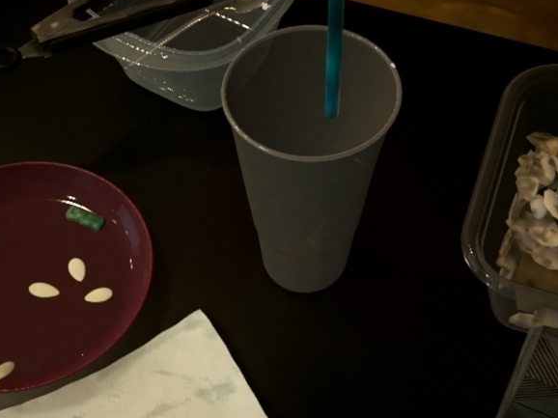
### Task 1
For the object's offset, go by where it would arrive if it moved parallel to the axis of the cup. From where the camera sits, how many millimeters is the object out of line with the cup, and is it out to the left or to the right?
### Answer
11.7 mm, to the right
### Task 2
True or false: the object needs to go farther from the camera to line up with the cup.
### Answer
True
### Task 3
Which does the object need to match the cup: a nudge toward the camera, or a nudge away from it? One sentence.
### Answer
It needs a nudge away from the camera.
